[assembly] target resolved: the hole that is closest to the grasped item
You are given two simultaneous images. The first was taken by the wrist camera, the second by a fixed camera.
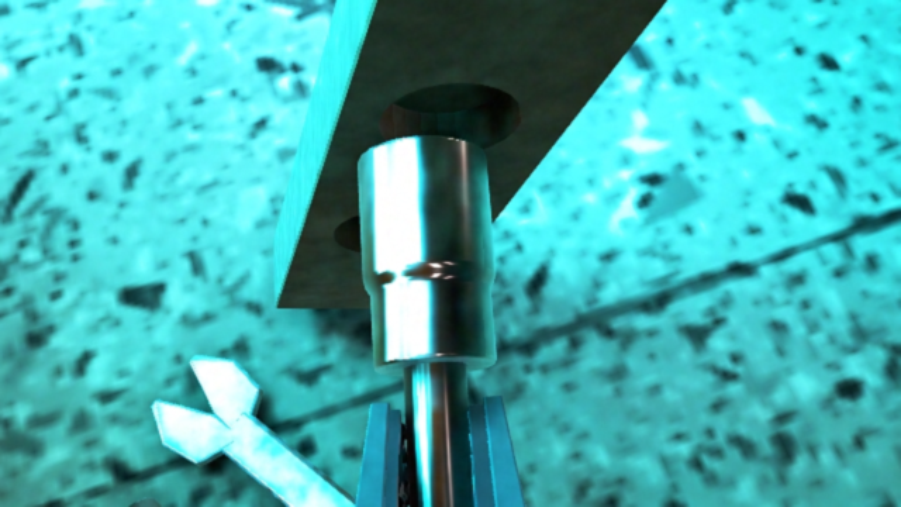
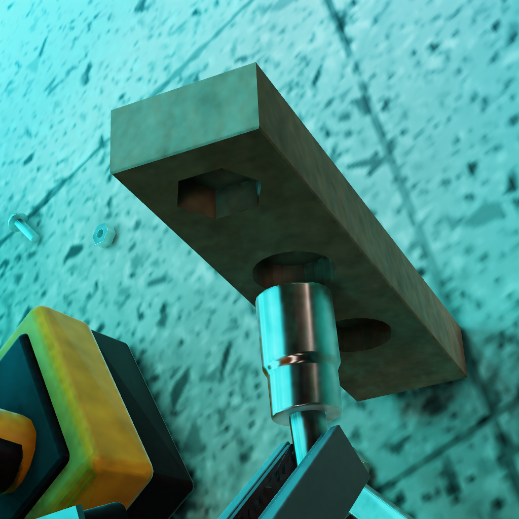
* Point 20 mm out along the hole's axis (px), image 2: (297, 326)
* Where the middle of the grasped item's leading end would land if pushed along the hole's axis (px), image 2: (292, 285)
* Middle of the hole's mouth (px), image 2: (293, 272)
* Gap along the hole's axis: 4.3 mm
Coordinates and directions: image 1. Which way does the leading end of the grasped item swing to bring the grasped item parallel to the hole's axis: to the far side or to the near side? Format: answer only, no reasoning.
Far side
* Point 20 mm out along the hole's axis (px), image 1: (460, 214)
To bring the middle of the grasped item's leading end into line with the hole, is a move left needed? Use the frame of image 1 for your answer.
No
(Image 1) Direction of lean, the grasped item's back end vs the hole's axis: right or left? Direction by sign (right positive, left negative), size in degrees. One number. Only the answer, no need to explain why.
-1.2
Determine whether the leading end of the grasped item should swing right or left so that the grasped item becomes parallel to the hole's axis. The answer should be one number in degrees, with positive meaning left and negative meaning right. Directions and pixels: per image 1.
1.2
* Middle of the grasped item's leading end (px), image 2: (293, 296)
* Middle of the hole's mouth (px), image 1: (450, 122)
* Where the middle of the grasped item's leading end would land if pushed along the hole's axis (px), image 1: (420, 141)
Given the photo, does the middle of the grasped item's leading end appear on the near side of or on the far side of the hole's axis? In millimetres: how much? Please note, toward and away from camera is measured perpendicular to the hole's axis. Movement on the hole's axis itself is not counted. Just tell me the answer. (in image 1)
6.6 mm to the far side
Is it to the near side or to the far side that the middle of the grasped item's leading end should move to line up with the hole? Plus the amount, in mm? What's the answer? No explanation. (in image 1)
6.6 mm to the near side
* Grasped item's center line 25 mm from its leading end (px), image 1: (429, 279)
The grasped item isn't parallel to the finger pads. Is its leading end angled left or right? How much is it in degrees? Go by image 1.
0.6° left
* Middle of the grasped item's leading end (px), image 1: (421, 160)
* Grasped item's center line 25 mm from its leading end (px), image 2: (301, 366)
